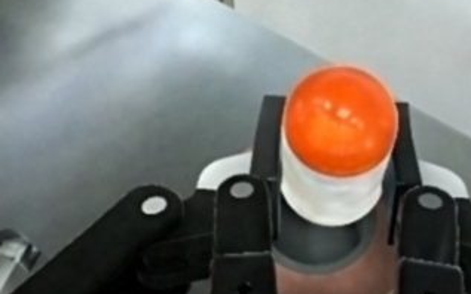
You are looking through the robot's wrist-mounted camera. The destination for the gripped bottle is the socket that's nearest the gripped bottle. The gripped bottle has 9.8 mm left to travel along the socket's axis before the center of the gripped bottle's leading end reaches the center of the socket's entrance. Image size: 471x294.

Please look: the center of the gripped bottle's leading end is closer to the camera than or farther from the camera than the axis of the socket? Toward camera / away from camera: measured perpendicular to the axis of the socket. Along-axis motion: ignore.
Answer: farther
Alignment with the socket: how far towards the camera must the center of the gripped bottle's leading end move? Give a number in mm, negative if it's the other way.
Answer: 9.6
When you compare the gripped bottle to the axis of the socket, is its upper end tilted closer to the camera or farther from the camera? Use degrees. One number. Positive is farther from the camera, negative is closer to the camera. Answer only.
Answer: -13
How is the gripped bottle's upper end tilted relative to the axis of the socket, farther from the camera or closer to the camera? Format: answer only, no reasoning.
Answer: closer
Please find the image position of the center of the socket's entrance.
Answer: [314, 212]
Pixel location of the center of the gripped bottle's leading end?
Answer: [331, 174]
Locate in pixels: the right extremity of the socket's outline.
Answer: [367, 220]
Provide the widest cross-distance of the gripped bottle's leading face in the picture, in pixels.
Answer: 104 px
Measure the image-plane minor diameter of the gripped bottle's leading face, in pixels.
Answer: 100 px
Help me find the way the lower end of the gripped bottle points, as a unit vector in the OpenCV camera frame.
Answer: [-0.05, 0.45, 0.89]
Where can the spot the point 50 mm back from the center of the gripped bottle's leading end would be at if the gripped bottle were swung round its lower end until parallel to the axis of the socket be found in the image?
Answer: [347, 79]
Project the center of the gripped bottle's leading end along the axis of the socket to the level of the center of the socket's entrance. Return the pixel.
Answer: [329, 188]
